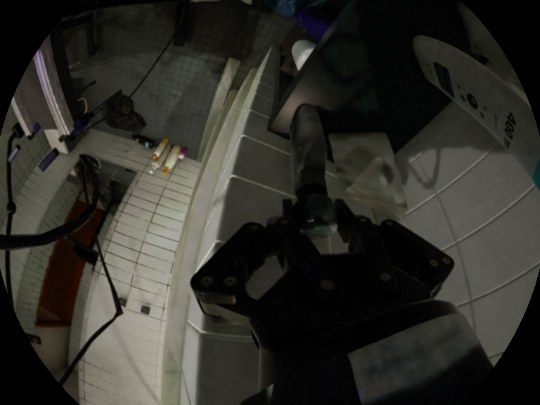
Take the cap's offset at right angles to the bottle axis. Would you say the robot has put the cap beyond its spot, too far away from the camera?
No

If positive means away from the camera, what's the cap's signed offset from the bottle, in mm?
-4.1 mm

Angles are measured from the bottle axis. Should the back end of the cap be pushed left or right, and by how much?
Left, 3.0°
